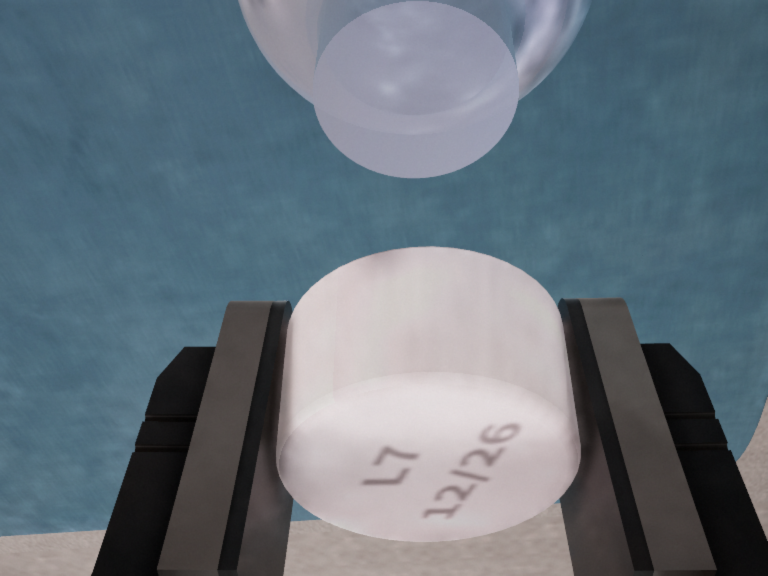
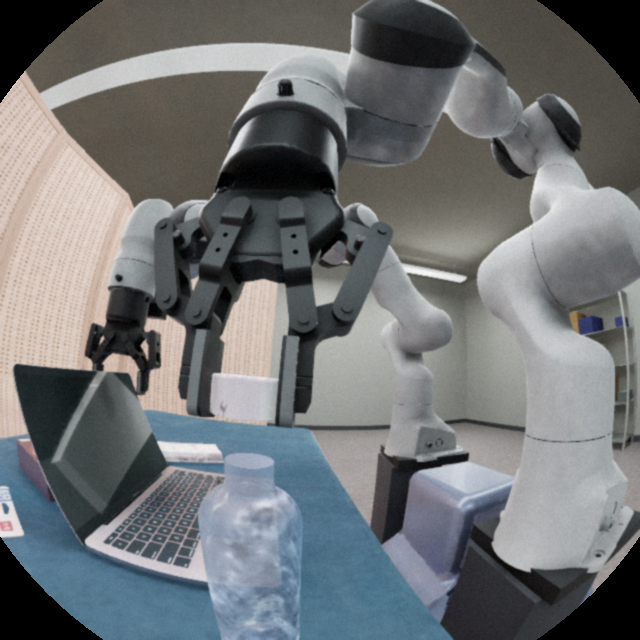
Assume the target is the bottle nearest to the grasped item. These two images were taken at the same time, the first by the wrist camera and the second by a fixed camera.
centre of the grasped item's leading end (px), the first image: (424, 343)
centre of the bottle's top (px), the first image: (415, 97)
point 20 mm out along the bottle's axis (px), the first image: (417, 201)
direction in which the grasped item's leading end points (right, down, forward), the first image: [0.00, -0.73, 0.68]
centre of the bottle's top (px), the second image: (249, 460)
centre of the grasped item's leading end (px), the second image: (245, 414)
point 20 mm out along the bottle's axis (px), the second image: (250, 423)
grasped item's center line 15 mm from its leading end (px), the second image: (247, 381)
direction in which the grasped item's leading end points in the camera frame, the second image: [-0.07, 0.98, -0.20]
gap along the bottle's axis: 27 mm
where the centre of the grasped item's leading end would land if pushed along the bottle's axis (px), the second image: (243, 470)
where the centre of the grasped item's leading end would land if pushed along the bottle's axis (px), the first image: (420, 193)
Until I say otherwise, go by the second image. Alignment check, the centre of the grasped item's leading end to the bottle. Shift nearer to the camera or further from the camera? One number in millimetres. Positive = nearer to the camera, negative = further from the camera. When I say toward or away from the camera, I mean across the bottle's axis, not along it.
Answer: -15
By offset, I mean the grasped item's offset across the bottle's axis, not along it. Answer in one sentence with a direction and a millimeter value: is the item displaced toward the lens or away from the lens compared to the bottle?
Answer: It is displaced 15 mm toward the lens.
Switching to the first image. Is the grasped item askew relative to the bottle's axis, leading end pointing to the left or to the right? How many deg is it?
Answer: left, 1°
